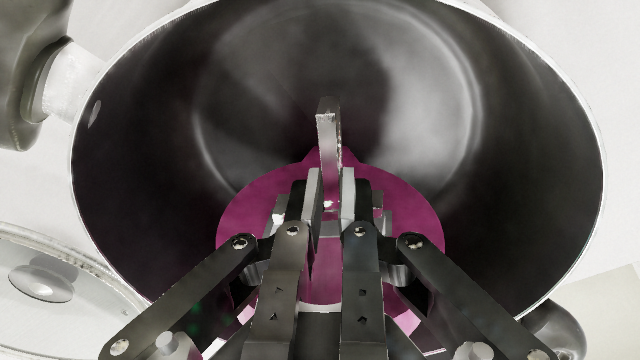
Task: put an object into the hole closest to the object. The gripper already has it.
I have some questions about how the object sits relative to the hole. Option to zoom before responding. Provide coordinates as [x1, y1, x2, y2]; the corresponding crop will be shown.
[170, 40, 410, 280]
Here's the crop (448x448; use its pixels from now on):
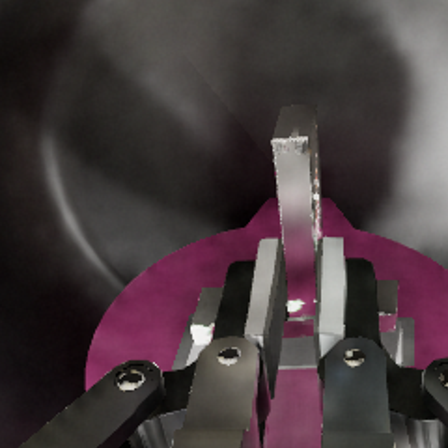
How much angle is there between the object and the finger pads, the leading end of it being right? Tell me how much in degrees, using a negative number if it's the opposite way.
1
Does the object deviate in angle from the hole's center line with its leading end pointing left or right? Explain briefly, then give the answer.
Leading end at (298, 321)
50 mm back along its center line: (282, 185)
If it were straight, that would be at (300, 171)
The difference has a component of 18.0 px left
At about 4.24 px/mm, that's 18.0 / 4.24 = 4.2 mm
Its rear end leans asin(4.2 / 50) = 5° that way, so its leading end points right
Answer: right
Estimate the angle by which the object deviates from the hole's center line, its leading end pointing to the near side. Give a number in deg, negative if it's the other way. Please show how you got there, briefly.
If it were straight, the object would be seen about 46° from end-on
It's seen about 39° from end-on
Its rear end leans 46 - 39 = 7° to the near side, so its leading end points to the far side
Answer: -7
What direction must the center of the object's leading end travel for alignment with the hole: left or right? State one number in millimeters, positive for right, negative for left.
0.1
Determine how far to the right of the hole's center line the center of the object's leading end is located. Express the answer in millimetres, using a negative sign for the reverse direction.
-0.1
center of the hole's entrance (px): (297, 343)
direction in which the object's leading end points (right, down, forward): [0.09, 0.70, 0.71]
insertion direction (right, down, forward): [0.00, 0.77, 0.63]
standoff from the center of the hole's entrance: 8.8 mm
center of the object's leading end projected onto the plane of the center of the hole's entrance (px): (297, 343)
